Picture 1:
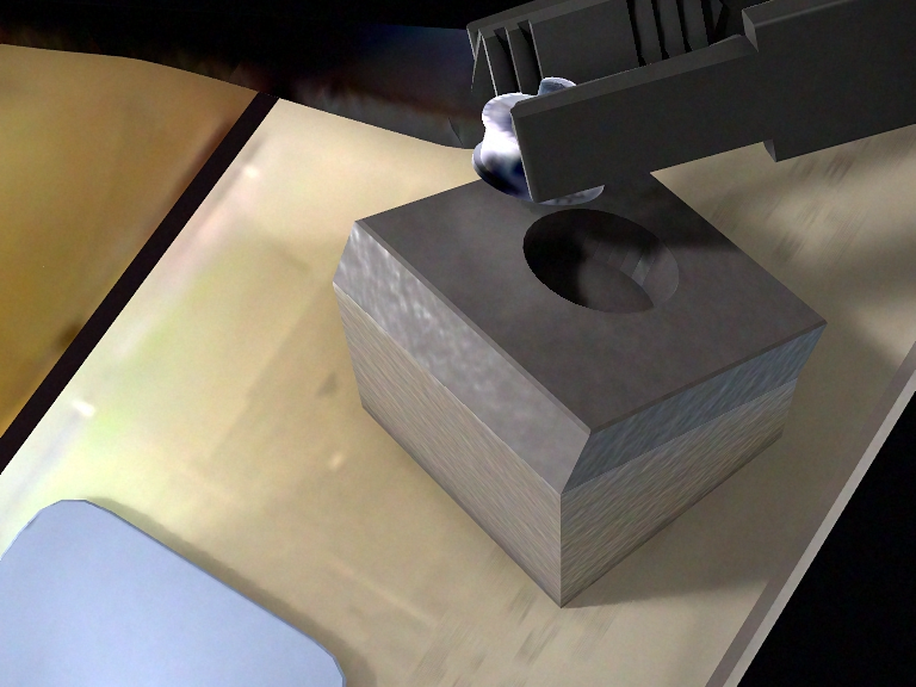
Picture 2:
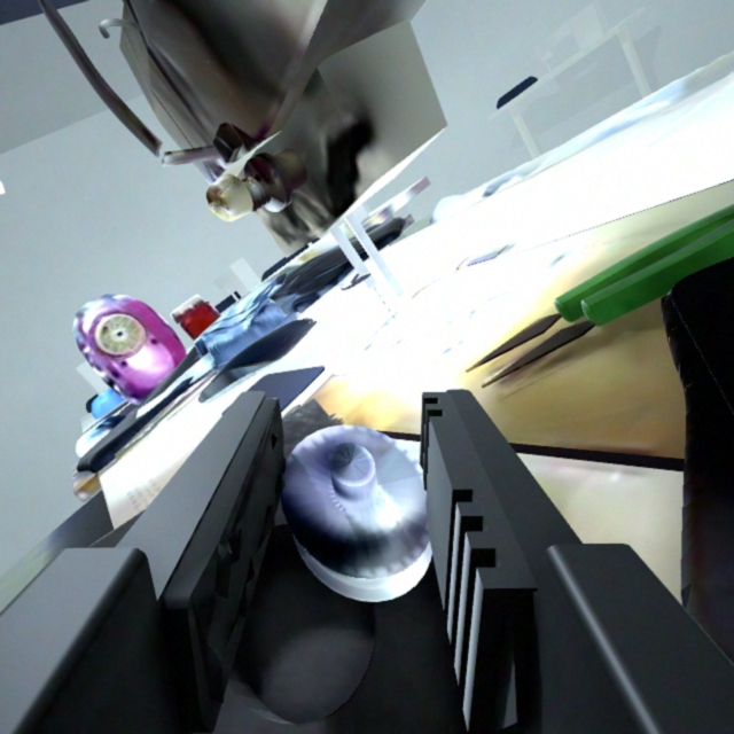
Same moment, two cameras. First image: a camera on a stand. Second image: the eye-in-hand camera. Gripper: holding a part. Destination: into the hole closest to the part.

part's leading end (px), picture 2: (360, 521)
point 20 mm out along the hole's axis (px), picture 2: (241, 573)
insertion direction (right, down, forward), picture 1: [-0.31, 0.74, 0.60]
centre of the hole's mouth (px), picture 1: (601, 259)
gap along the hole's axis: 6.3 mm
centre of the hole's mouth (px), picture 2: (290, 610)
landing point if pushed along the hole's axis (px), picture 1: (525, 202)

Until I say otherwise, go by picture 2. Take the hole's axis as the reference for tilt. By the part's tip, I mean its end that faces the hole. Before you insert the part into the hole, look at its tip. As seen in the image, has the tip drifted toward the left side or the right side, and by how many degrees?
The left side, 8.8 degrees

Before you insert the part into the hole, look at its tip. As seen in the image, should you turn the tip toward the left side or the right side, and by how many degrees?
The right side, 8.8 degrees
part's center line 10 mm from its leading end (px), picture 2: (359, 492)

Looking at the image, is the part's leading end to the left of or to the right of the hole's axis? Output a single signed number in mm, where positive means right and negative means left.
12.4

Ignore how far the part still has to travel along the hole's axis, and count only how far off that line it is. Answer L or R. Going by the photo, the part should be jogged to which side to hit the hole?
L
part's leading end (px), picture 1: (538, 171)
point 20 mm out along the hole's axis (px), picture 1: (646, 163)
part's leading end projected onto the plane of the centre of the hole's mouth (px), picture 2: (367, 535)
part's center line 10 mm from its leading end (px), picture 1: (555, 117)

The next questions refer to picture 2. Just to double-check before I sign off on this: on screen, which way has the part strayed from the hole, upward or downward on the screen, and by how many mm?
Upward, 11.0 mm

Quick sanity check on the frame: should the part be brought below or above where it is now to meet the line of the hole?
Below
